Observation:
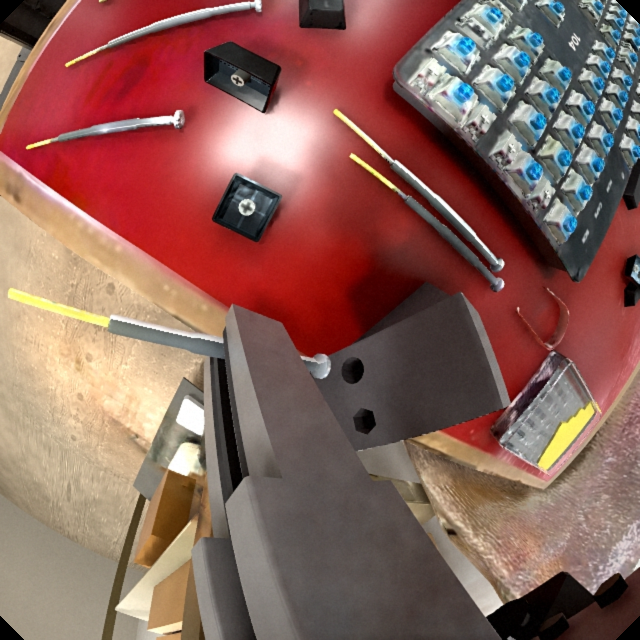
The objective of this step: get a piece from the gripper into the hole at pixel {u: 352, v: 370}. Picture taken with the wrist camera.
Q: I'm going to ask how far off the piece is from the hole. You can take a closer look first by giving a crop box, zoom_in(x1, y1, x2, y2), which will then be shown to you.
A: zoom_in(290, 320, 390, 420)
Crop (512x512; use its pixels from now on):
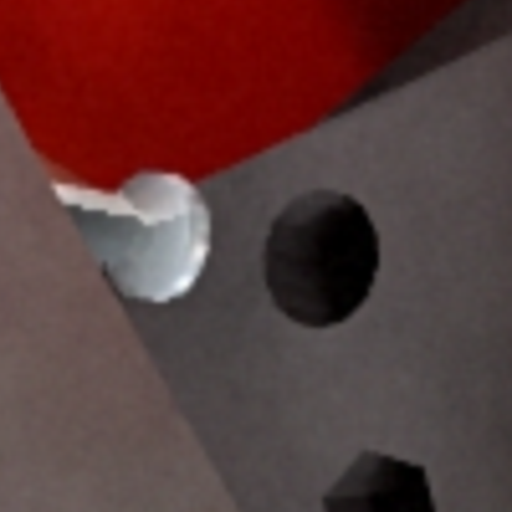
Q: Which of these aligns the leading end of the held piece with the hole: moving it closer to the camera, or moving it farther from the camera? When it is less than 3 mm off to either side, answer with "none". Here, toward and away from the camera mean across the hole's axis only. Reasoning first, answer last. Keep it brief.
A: Leading end at [169, 238], hole at [319, 257]
Gap along the axis ≈ 4.0 mm
Pushed straight in, it lands at [212, 245]
Its miss has a component of 107.6 px farther from the camera
Scale that way ≈ 14.04 px/mm
Offset = 107.6 / 14.04 = 7.7 mm
Answer: Closer
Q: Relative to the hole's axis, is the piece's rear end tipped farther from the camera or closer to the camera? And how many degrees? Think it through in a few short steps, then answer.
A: Leading end at [169, 238]
10 mm back along its center line: [33, 215]
If it were straight, that would be at [45, 219]
The difference has a component of 12.6 px farther from the camera
At about 13.52 px/mm, that's 12.6 / 13.52 = 0.9 mm
Its rear end leans asin(0.9 / 10) = 5° that way, so its leading end points closer to the camera
Answer: Farther, 5°
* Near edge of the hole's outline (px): [378, 266]
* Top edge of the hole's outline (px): [329, 187]
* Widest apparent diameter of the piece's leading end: 125 px
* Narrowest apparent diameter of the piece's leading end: 87 px
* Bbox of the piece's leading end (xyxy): [126, 177, 214, 300]
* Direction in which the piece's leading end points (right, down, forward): [0.71, 0.23, 0.66]
